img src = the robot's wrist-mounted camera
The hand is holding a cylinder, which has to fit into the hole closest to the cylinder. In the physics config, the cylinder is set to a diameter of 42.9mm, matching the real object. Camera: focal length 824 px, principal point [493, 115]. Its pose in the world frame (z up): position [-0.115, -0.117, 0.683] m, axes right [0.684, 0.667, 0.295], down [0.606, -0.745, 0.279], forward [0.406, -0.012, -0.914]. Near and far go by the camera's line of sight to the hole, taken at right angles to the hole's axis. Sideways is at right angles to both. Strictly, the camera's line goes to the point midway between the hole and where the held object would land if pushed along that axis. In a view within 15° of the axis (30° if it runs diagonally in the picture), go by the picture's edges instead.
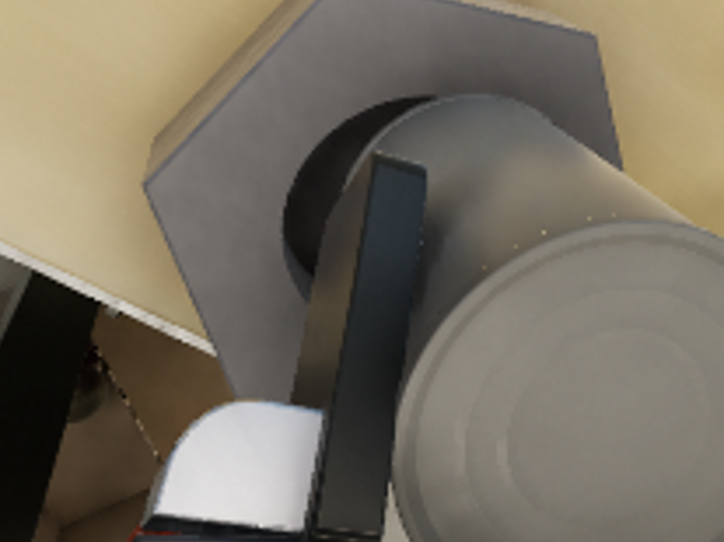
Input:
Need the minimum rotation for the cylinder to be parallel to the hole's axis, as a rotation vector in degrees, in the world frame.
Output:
[1, 5, 0]
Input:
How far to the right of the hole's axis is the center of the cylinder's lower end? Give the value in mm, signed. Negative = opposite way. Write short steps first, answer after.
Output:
Leading end at [467, 219], hole at [419, 225]
Gap along the axis ≈ 3.6 mm
Pushed straight in, it lands at [462, 211]
Its miss has a component of 43.9 px to the right
Scale that way ≈ 5.97 px/mm
Offset = 43.9 / 5.97 = 7.4 mm
Answer: 7.4
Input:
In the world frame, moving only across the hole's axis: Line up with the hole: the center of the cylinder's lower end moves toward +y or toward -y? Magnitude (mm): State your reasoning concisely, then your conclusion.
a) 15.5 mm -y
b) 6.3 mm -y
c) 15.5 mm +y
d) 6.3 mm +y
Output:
Move to the right ≈ -7.3 mm, along [0.32, 0.95, 0.00]
Move further from the camera ≈ -2.1 mm, along [0.95, -0.32, 0.00]
y: -7.3 × 0.95 + -2.1 × -0.32 = -6.3 mm
Answer: b
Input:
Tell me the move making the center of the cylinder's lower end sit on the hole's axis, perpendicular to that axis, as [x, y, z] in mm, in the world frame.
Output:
[-4.3, -6.3, 0.0]
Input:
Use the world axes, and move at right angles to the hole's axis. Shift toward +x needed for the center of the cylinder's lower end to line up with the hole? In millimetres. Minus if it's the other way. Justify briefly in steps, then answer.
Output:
Move to the right ≈ -7.3 mm, along [0.32, 0.95, 0.00]
Move further from the camera ≈ -2.1 mm, along [0.95, -0.32, 0.00]
x: -7.3 × 0.32 + -2.1 × 0.95 = -4.3 mm
Answer: -4.3
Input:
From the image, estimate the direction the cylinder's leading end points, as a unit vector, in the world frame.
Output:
[0.08, -0.02, -1.00]
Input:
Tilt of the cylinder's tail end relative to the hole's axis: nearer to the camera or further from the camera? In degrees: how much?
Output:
Nearer, 5°
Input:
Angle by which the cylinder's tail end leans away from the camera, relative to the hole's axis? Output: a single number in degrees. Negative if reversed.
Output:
-5
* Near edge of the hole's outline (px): [352, 116]
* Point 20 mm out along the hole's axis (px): [448, 280]
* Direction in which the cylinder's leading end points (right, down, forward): [-0.25, -0.21, 0.94]
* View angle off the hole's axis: 27°
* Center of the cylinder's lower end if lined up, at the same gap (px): [423, 233]
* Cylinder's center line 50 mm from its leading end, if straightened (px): [588, 398]
